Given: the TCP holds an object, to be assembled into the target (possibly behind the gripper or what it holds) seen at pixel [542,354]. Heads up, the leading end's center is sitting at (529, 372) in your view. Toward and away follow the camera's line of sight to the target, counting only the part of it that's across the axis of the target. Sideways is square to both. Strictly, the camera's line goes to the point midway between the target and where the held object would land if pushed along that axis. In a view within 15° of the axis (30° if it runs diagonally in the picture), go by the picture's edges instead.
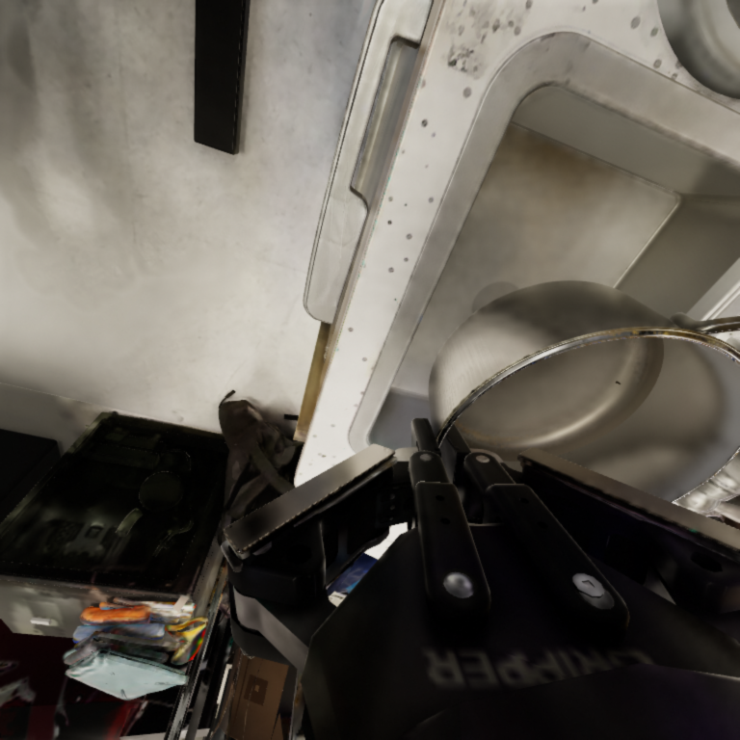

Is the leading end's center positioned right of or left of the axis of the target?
left
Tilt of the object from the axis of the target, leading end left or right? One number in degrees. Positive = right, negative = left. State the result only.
1
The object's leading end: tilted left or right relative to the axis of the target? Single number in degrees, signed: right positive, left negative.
1
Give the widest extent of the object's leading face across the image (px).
199 px
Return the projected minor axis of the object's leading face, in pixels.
137 px
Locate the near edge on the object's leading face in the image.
(484, 309)
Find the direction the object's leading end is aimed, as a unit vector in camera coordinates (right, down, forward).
[0.01, -0.60, 0.80]
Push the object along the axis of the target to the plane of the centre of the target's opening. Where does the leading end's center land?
(518, 355)
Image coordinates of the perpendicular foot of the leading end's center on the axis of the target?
(554, 371)
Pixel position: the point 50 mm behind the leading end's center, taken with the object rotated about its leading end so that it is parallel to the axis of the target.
(571, 438)
